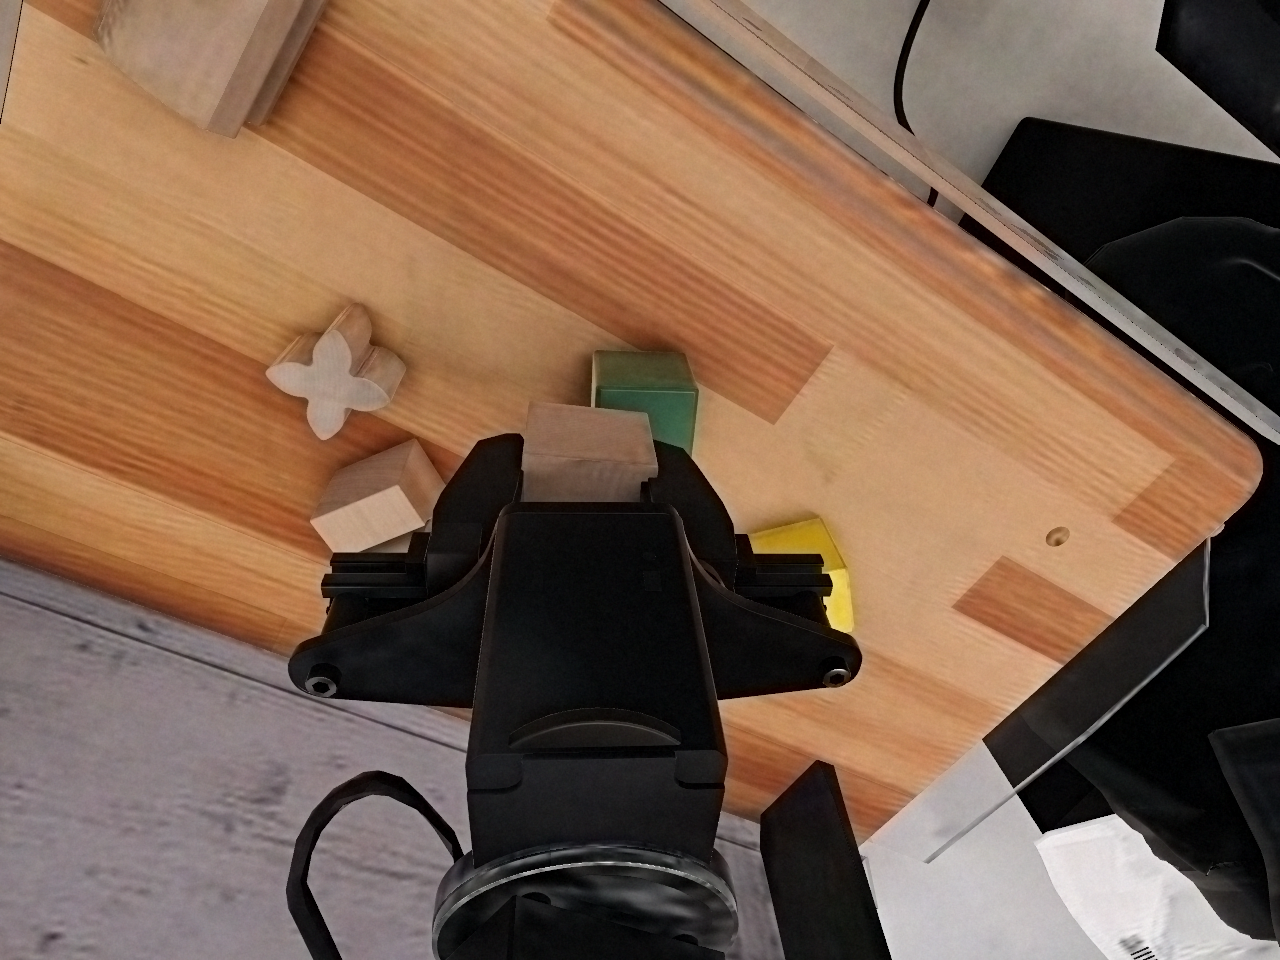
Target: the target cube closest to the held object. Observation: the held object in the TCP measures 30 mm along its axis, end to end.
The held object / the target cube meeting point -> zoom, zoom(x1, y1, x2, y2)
zoom(400, 210, 740, 550)
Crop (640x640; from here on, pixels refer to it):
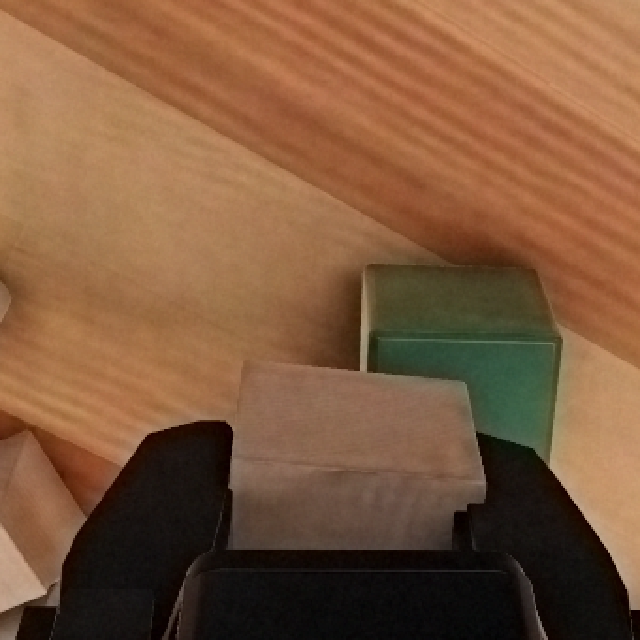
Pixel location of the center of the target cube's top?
[460, 423]
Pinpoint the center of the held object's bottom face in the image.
[343, 464]
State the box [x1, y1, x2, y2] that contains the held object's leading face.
[227, 356, 465, 563]
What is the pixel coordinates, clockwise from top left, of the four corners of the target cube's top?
[368, 330], [565, 336], [545, 509], [361, 505]
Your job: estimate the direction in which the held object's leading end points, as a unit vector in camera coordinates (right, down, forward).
[-0.08, -0.48, 0.87]
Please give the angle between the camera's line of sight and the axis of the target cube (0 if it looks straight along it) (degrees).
27
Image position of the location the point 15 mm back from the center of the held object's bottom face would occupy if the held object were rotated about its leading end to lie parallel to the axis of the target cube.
[345, 520]
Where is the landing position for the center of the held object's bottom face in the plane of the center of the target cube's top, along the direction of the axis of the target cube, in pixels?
[342, 407]
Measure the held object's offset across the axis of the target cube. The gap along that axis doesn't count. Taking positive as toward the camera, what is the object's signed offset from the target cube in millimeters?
+5 mm
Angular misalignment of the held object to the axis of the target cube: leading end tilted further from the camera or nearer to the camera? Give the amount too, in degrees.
1 deg further
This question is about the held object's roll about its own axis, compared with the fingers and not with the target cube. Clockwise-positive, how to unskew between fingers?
-5°
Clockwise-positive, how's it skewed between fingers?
+5°
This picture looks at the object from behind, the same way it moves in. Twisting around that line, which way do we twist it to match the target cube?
Counterclockwise.
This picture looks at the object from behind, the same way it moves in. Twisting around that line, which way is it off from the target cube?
Clockwise.
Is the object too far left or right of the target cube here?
left
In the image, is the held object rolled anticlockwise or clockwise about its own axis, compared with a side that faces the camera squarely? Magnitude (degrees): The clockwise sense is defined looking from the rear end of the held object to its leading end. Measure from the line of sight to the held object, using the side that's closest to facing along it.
8 deg clockwise
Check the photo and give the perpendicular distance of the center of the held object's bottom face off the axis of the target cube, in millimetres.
18
